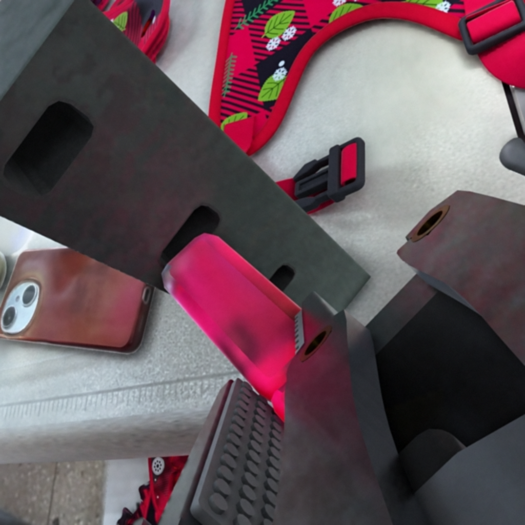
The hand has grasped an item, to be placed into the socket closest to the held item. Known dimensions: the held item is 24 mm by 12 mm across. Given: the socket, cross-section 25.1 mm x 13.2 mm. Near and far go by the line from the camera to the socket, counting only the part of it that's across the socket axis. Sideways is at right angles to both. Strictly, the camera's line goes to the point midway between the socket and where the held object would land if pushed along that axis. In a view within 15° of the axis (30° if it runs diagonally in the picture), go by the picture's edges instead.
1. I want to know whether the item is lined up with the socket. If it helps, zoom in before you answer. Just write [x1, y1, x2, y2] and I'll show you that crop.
[50, 140, 310, 400]
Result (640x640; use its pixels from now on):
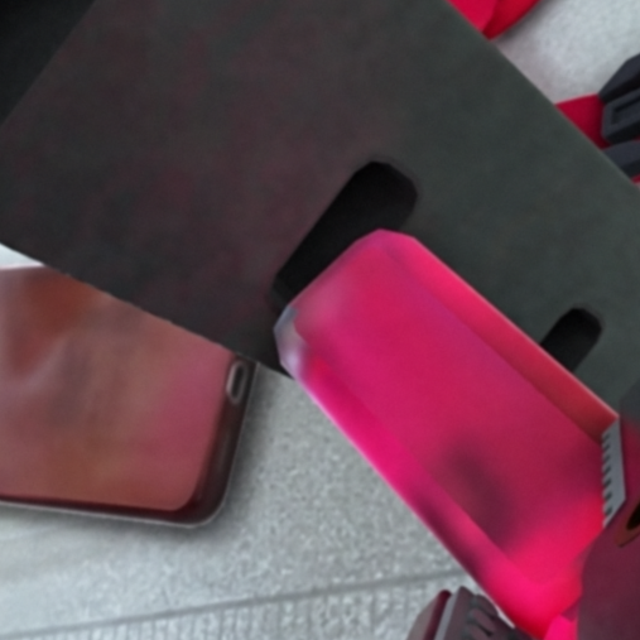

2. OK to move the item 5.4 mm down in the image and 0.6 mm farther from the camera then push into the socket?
Not yet. That move goes the wrong way. Roll the item 12.7 degrees counterclockwise, as seen from its tail end. Shift the item 5.4 mm up in the image and 0.6 mm farther from the camera. Then guide it straight in.

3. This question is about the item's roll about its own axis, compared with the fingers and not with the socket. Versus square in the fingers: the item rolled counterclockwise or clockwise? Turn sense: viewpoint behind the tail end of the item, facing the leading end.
clockwise

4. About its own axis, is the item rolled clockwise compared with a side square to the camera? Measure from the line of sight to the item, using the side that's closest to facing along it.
yes
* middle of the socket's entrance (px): [345, 243]
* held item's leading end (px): [335, 288]
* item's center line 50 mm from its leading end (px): [566, 516]
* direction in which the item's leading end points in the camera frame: [-0.60, -0.51, 0.61]
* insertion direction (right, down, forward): [-0.60, -0.50, 0.62]
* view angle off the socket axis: 43.3 degrees
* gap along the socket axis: 5.5 mm
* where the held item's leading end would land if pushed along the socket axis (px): [315, 269]
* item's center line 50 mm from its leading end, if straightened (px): [563, 514]
